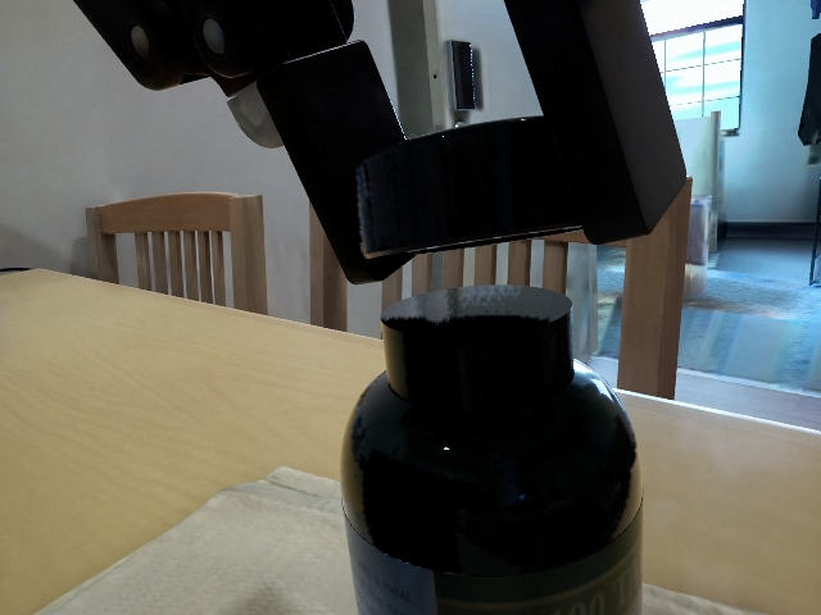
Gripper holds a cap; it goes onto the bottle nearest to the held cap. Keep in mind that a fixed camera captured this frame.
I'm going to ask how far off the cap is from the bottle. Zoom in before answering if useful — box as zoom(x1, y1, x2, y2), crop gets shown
zoom(250, 30, 690, 470)
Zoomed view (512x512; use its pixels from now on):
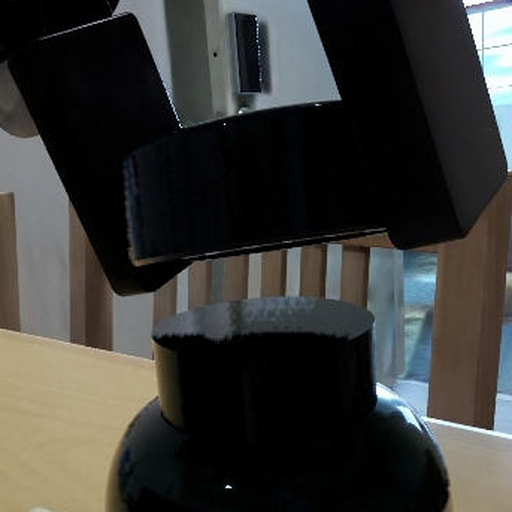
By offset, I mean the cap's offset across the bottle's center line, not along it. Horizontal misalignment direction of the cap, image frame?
right
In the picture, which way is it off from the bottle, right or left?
right
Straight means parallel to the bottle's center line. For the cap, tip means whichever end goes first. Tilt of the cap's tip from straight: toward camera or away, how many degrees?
Toward, 10.3°
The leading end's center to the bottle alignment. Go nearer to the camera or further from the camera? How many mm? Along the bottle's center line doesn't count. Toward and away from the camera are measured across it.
Further, 1 mm
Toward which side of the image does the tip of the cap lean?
Right
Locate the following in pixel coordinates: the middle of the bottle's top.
(260, 322)
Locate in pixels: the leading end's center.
(279, 247)
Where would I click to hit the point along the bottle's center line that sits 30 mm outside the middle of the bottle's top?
(243, 95)
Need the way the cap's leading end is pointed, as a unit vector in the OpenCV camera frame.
[0.14, 0.99, 0.07]
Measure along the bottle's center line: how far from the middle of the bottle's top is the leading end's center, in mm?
10 mm
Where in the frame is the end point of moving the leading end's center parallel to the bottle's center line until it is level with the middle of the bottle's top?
(284, 321)
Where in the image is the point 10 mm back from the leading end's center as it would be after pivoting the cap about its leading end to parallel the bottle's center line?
(274, 170)
